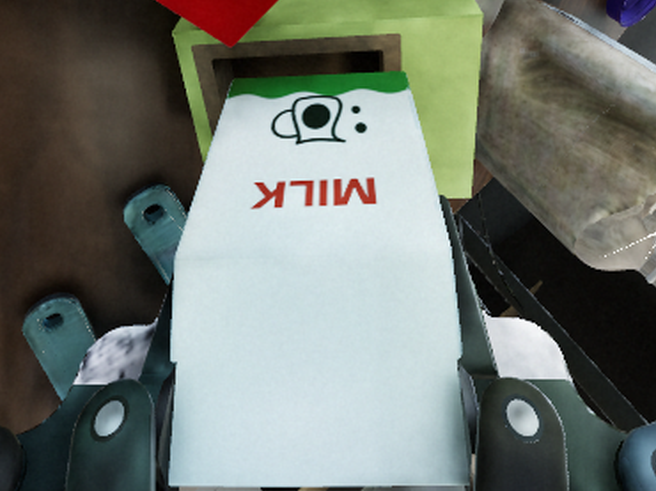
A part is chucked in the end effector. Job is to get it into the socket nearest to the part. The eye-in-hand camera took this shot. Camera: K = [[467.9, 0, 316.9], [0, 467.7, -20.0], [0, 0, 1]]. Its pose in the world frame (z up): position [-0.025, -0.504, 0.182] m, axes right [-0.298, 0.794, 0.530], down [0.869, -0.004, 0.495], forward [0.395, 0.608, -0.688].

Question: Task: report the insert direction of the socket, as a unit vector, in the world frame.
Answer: [0.00, 0.58, -0.81]
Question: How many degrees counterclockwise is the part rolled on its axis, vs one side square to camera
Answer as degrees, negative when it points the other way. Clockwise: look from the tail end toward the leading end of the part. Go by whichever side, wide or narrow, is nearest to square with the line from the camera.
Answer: 5
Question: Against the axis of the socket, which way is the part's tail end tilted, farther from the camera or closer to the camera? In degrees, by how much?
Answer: 1 degree farther
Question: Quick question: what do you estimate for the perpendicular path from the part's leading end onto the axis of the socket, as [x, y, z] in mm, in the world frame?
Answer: [4.2, -4.7, -3.4]
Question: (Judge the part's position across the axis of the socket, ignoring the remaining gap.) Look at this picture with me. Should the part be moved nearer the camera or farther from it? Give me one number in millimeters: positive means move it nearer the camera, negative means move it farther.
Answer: -3 mm
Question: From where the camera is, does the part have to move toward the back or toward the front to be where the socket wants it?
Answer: back
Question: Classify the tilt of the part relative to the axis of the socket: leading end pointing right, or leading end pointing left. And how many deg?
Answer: 0 degrees
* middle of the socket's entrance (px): [304, 123]
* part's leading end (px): [324, 140]
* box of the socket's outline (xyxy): [211, 49, 387, 186]
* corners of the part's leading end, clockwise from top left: [232, 77], [406, 69], [406, 195], [255, 200]
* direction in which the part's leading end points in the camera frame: [0.03, -0.43, 0.90]
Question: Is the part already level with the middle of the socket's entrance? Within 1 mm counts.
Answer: no
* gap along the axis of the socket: 10 mm
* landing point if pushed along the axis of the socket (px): [325, 118]
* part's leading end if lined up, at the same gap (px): [302, 145]
